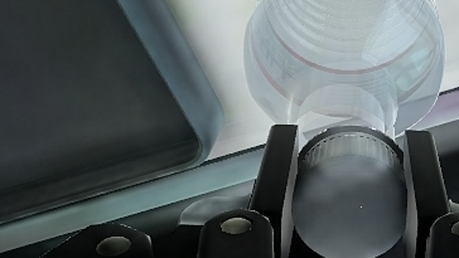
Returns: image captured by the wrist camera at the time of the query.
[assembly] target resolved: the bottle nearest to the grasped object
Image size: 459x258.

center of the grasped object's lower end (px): (351, 177)
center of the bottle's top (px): (339, 152)
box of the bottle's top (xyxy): [293, 113, 385, 188]
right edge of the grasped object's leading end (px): (409, 180)
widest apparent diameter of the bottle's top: 92 px
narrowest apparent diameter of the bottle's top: 74 px
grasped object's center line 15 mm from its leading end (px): (350, 208)
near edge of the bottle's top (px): (341, 113)
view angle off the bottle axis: 36°
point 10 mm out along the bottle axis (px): (337, 178)
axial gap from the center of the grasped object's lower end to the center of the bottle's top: 6.9 mm
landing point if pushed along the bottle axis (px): (352, 160)
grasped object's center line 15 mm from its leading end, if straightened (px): (349, 221)
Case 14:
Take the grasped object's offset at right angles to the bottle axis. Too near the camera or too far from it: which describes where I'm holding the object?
Too far from it.
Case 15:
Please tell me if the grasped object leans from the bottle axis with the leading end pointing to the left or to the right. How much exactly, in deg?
0°
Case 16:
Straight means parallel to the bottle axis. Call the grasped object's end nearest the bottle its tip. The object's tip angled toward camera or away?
away
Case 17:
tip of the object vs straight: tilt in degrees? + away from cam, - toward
+13°
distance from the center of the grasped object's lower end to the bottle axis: 3.8 mm
